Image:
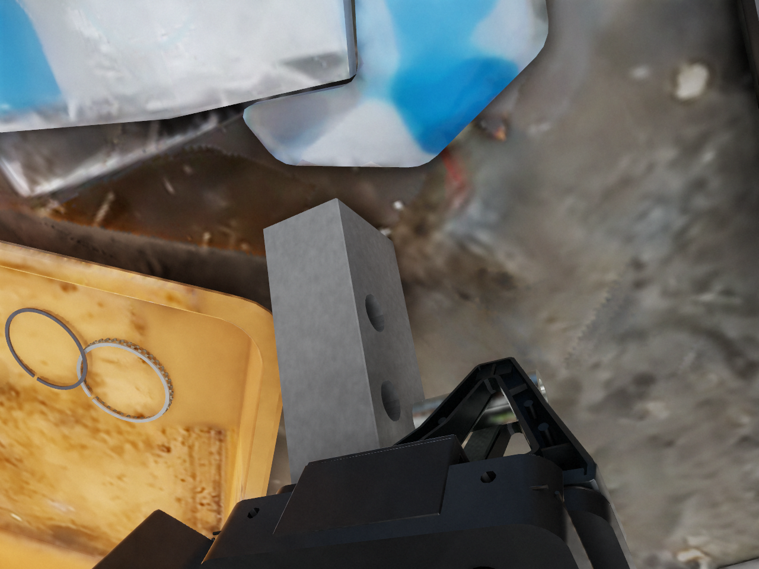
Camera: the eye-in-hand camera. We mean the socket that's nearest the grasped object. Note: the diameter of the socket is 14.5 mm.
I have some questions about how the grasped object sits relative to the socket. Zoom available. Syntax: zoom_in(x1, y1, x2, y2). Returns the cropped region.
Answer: zoom_in(320, 310, 530, 520)
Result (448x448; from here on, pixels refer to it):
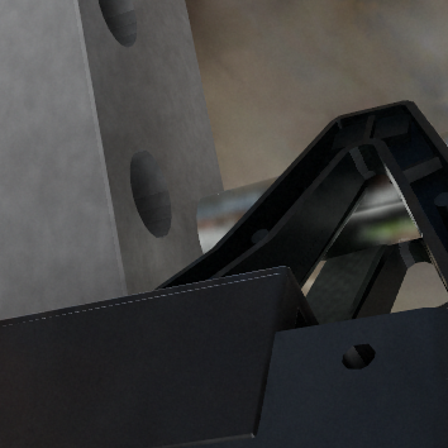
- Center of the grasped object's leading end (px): [215, 239]
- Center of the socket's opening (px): [151, 193]
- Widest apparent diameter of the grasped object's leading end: 90 px
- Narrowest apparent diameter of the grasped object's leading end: 30 px
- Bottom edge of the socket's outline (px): [162, 238]
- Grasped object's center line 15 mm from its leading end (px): [304, 217]
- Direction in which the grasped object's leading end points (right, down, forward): [-0.88, 0.32, 0.34]
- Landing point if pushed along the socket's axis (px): [169, 251]
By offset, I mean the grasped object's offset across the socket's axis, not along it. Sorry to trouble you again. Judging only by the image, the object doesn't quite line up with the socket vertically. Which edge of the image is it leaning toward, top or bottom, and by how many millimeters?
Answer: Bottom, 9.6 mm
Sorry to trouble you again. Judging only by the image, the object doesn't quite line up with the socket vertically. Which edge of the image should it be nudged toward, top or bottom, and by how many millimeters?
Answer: Top, 9.6 mm
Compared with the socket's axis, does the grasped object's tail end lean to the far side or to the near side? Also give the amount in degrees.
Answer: Far side, 1°
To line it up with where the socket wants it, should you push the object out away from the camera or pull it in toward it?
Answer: Pull in
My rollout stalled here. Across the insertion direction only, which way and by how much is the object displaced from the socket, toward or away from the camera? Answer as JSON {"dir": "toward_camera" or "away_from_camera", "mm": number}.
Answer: {"dir": "away_from_camera", "mm": 1.5}
